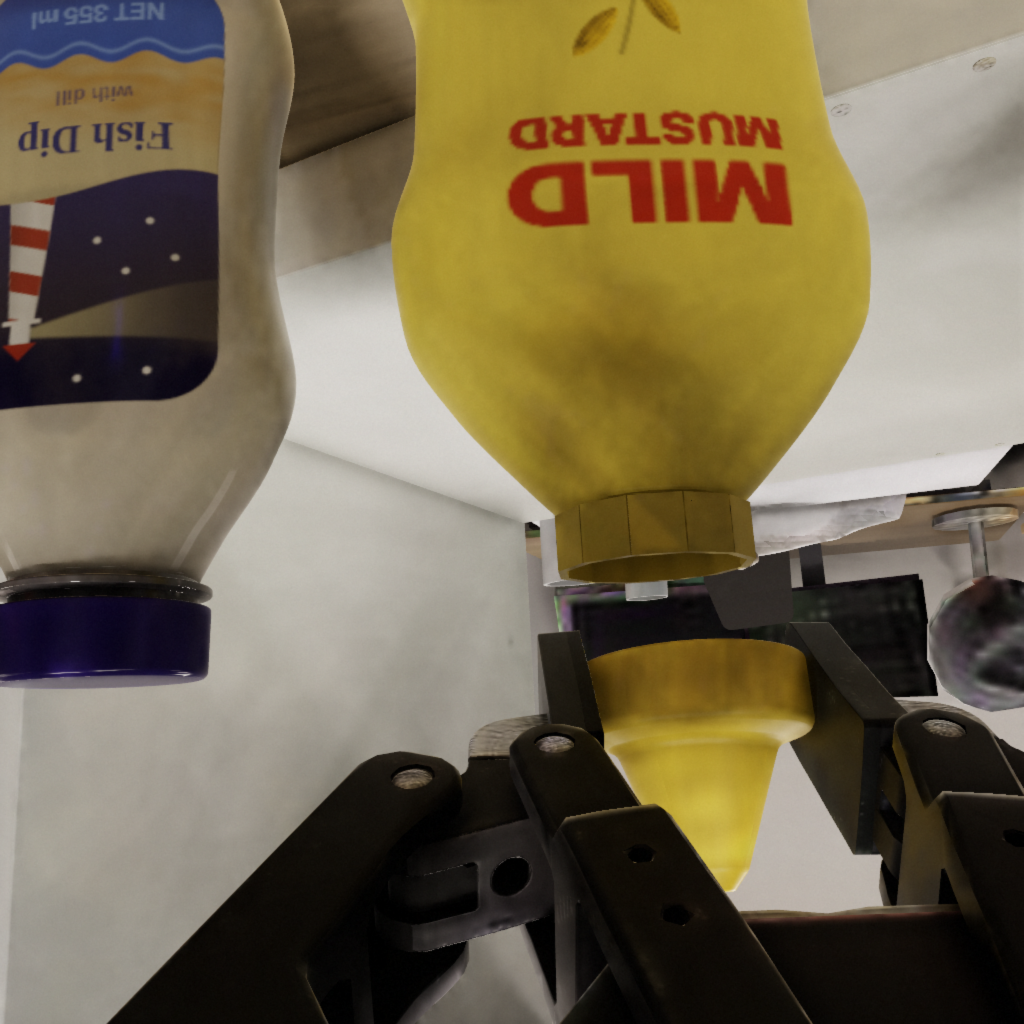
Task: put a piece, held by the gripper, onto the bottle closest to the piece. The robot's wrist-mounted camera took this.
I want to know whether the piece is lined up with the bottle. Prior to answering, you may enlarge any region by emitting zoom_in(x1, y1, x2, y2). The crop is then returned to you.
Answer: zoom_in(490, 440, 970, 920)
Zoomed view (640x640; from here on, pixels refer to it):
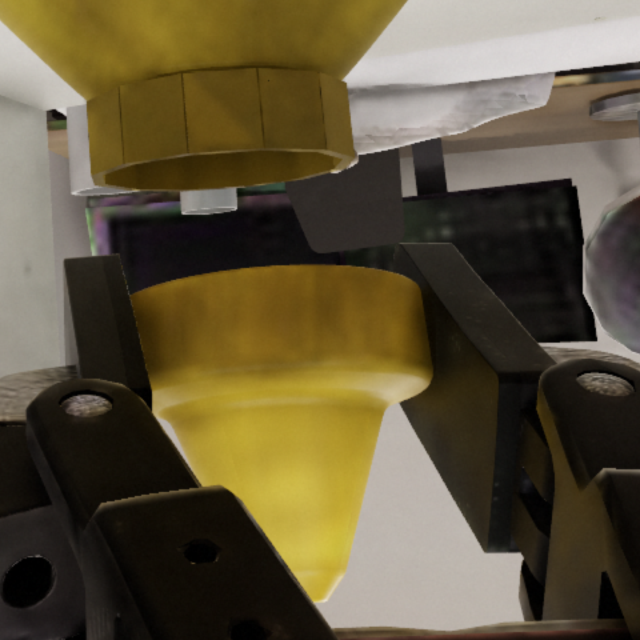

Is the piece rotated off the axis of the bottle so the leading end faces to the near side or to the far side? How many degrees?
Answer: 10 deg to the far side

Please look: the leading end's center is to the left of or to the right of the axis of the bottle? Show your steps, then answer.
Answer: Leading end at [263, 303], bottle at [220, 172]
Gap along the axis ≈ 16.0 mm
Pushed straight on, it lands at [252, 178]
Its miss has a component of 31.4 px right
Scale that way ≈ 7.99 px/mm
Offset = 31.4 / 7.99 = 3.9 mm
Answer: right

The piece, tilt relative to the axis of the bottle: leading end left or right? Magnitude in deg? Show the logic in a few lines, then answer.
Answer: Leading end at [263, 303]
30 mm back along its center line: [290, 555]
If it were straight, that would be at [287, 553]
The difference has a component of 2.8 px right
At about 8.51 px/mm, that's 2.8 / 8.51 = 0.3 mm
Its back end leans asin(0.3 / 30) = 1° that way, so its leading end points left
Answer: 1 deg left

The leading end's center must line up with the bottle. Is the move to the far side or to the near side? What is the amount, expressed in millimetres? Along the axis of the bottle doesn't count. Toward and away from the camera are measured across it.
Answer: 7.8 mm to the near side

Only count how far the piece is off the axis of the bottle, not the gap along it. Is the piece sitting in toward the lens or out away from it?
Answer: out
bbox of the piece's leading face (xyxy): [113, 263, 420, 335]
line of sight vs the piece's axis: 77 deg
